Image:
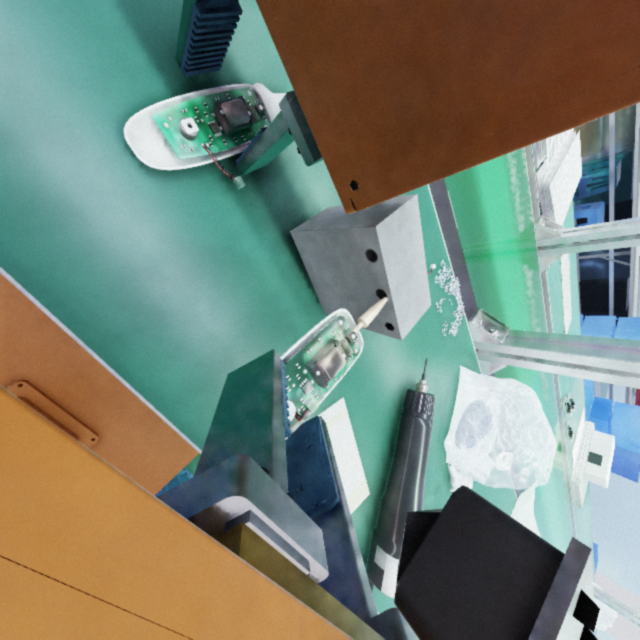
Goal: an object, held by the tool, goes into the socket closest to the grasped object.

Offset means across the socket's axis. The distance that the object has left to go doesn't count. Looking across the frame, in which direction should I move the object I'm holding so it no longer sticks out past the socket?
To the left.

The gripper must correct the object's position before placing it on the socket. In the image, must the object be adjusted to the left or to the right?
To the left

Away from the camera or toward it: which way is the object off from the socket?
toward
